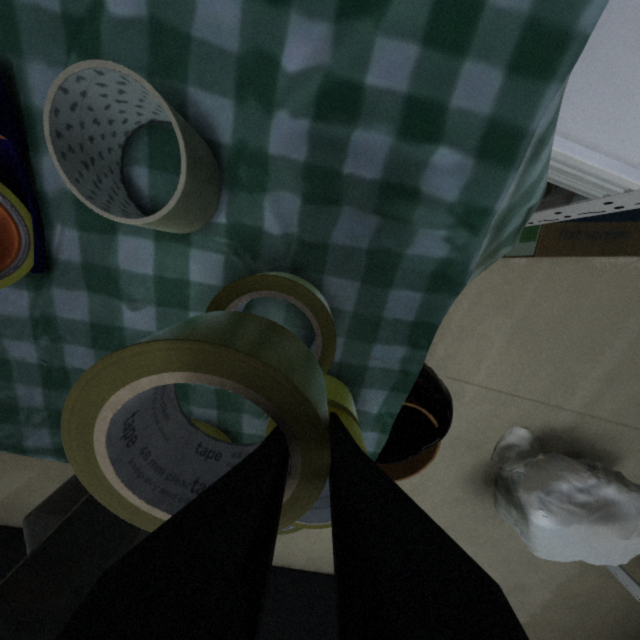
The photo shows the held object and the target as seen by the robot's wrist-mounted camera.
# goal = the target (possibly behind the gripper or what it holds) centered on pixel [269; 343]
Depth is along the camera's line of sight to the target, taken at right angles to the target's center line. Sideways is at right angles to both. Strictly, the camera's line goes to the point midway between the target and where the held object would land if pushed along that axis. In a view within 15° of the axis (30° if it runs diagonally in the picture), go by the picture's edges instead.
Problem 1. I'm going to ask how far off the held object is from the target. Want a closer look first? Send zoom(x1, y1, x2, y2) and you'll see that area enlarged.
zoom(130, 210, 430, 510)
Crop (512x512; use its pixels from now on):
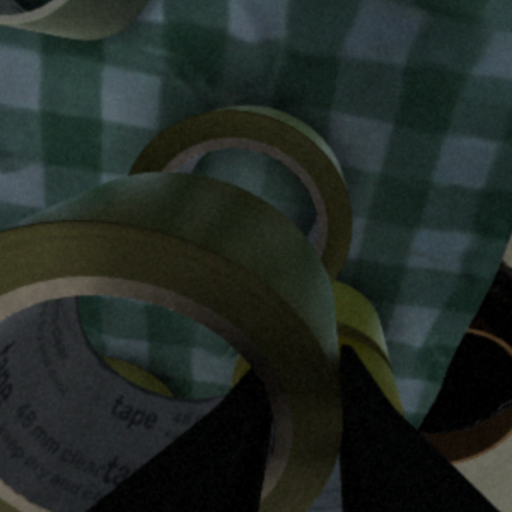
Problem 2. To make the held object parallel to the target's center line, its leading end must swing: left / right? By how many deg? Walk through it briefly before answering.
Leading end at (186, 316)
30 mm back along its center line: (146, 383)
If it were straight, that would be at (146, 383)
The difference has a component of 0.6 px right
At about 3.59 px/mm, that's 0.6 / 3.59 = 0.2 mm
Its tail end leans asin(0.2 / 30) = 0° that way
Answer: 0°
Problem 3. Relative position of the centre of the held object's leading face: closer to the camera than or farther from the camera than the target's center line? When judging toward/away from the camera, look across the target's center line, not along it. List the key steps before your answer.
Leading end at (186, 316), target at (237, 227)
Gap along the axis ≈ 45.1 mm
Pushed straight on, it lands at (220, 257)
Its miss has a component of 34.7 px farther from the camera
Scale that way ≈ 1.86 px/mm
Offset = 34.7 / 1.86 = 18.7 mm
Answer: Farther
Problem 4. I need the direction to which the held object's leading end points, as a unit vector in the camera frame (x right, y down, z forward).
[-0.01, -0.28, 0.96]
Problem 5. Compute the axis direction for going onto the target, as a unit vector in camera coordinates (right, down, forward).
[-0.01, -0.28, 0.96]
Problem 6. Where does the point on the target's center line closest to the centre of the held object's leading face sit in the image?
(208, 277)
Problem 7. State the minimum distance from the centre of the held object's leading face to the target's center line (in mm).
18.7 mm
